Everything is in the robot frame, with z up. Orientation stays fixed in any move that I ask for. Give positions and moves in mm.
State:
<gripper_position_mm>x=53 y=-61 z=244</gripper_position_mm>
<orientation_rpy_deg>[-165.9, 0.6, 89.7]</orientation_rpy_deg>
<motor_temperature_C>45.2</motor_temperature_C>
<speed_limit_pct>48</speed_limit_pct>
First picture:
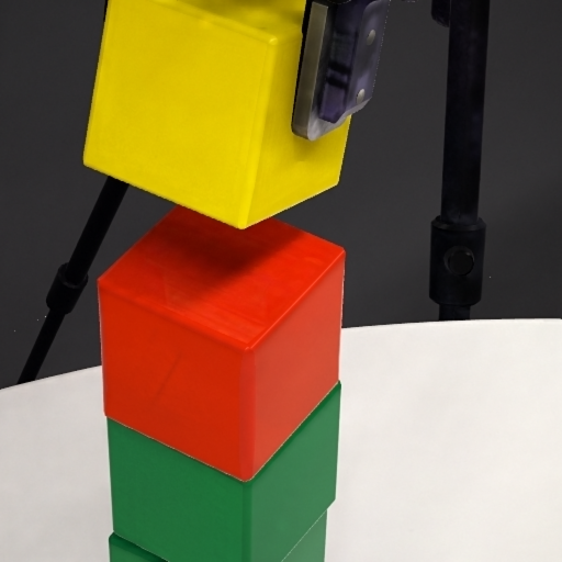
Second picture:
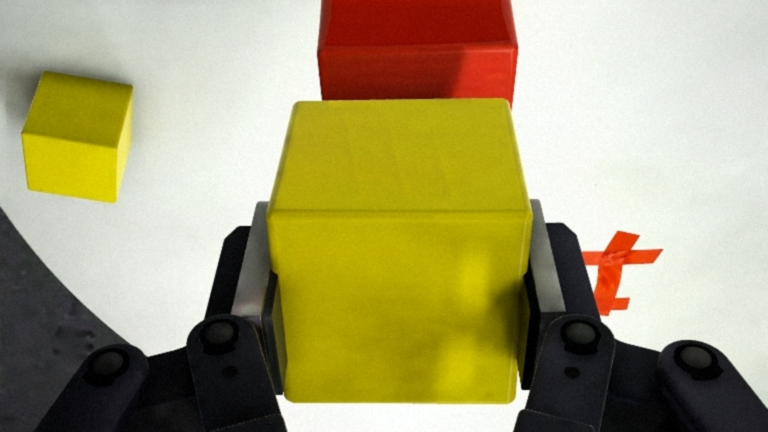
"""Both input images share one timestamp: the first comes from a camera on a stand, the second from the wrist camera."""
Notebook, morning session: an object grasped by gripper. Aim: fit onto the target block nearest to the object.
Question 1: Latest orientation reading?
[-165.9, 0.6, 89.7]
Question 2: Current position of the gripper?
x=53 y=-61 z=244
